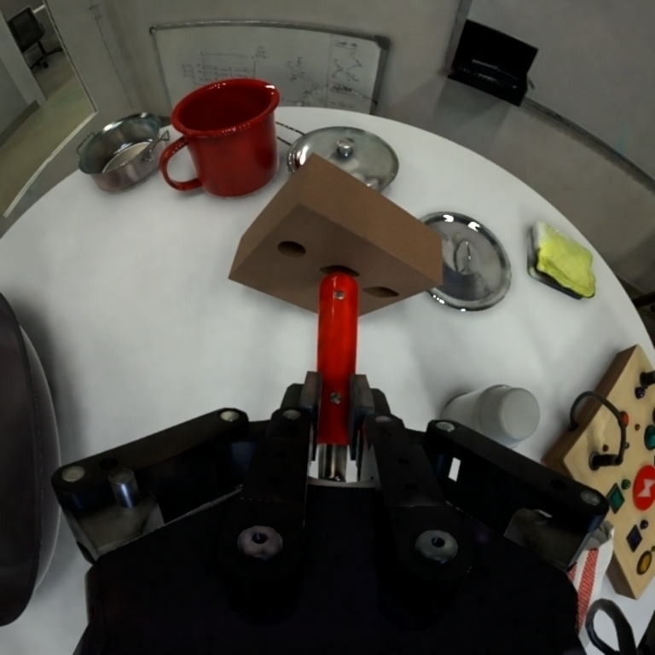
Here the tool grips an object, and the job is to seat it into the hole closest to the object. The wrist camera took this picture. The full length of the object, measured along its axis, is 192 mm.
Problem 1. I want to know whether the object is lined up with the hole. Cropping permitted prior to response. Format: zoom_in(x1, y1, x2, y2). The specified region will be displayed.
zoom_in(250, 230, 410, 390)
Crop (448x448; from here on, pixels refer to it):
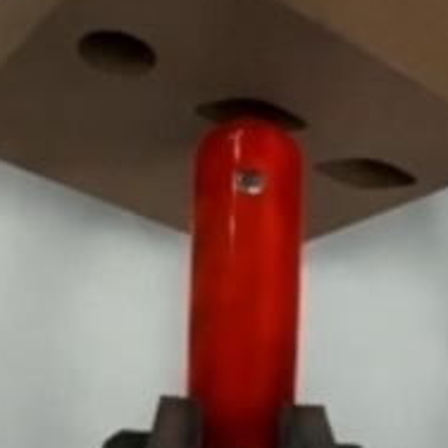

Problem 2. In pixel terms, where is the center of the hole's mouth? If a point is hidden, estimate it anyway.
(250, 117)

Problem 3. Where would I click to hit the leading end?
(250, 123)

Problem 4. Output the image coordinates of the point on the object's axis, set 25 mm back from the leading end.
(246, 241)

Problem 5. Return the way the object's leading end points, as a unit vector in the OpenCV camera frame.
[0.05, -0.89, 0.45]

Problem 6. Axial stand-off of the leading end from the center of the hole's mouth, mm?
1 mm

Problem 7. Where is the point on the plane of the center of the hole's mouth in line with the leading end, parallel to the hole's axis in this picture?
(251, 116)

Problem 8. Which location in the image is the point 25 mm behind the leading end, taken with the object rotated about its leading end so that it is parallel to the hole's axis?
(231, 246)

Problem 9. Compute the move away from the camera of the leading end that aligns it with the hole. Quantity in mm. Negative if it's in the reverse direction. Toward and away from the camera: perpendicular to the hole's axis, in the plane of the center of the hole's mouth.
0

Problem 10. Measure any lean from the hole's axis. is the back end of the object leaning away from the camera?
no

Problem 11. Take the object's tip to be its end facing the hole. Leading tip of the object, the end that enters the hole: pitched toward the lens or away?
Away

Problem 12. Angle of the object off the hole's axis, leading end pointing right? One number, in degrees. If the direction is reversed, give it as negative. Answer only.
-5

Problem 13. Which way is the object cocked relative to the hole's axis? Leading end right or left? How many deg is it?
5° left
